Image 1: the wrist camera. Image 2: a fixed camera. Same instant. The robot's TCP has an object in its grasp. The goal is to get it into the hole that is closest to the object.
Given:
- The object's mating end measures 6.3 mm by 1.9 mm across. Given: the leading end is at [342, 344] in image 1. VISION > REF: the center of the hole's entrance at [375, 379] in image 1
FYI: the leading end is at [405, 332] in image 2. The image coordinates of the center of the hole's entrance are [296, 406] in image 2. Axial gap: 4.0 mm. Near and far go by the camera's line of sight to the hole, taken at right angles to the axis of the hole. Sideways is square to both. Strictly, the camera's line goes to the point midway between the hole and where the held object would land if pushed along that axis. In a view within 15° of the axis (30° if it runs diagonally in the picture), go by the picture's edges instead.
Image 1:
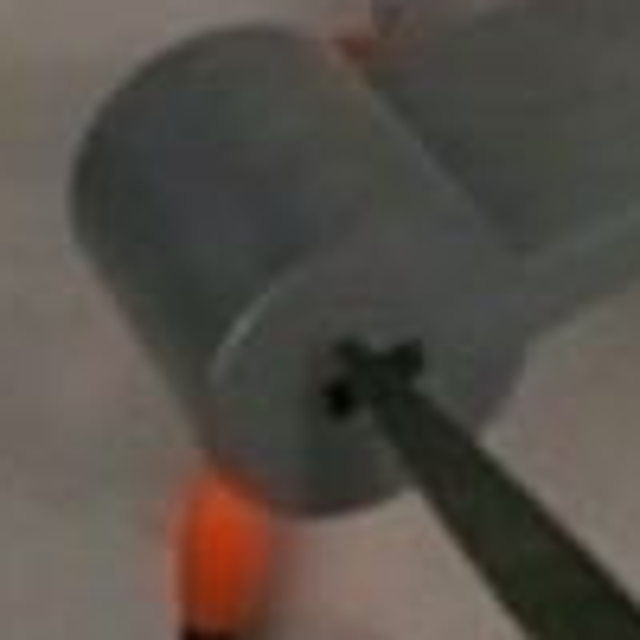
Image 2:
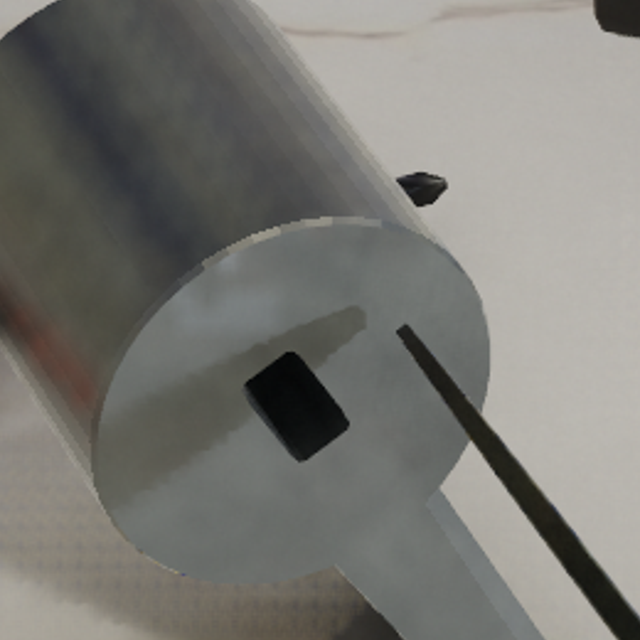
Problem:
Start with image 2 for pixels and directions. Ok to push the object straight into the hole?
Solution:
No. Tilt the object's rear end 2.7° to the near side, pivoting on its leading end. Shift the object 9 mm left and 3 mm to the far side. Then push it straight in.
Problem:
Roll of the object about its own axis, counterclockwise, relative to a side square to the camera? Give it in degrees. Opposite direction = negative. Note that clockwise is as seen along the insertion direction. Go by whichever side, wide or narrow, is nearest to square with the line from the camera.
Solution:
0.7
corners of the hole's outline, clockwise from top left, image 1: [319, 385], [419, 333], [428, 373], [332, 424]
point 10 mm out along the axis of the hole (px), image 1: [429, 452]
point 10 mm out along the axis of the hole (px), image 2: [350, 484]
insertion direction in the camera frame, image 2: [-0.40, -0.46, 0.79]
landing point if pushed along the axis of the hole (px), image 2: [383, 302]
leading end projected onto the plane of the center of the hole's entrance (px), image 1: [321, 315]
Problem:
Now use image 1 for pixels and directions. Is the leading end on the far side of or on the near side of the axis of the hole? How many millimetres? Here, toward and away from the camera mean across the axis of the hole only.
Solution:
near side, 10 mm
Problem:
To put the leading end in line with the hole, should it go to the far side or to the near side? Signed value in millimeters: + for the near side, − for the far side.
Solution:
-10
